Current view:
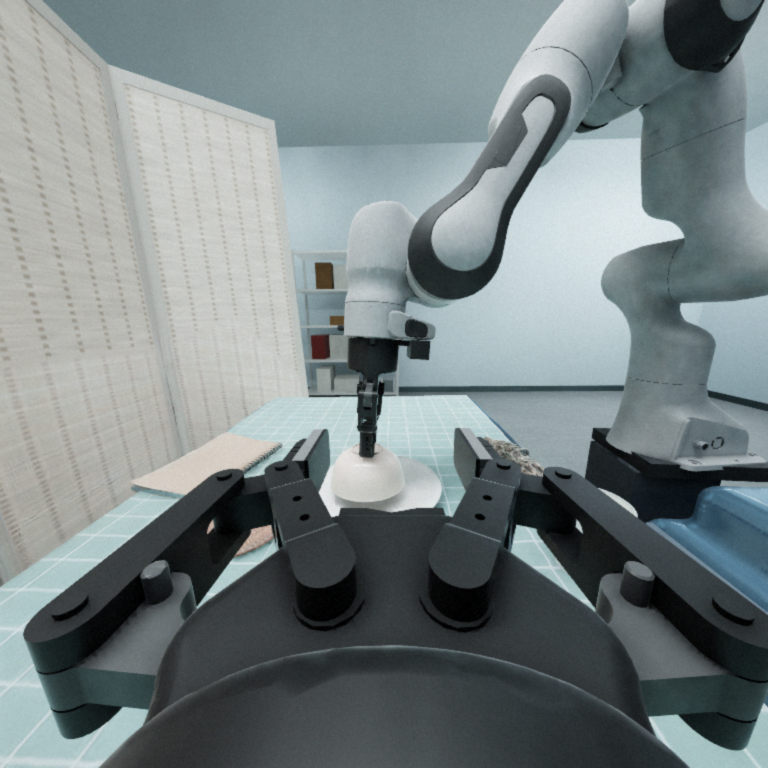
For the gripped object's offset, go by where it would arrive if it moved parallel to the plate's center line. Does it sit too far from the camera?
No.

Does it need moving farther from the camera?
Yes.

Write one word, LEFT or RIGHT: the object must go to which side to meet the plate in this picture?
RIGHT

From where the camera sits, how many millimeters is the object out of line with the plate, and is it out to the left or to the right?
16.5 mm, to the left

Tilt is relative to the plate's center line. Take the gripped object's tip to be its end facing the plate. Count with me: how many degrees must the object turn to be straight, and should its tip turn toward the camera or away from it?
5 degrees, away from the camera.

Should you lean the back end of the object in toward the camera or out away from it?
toward
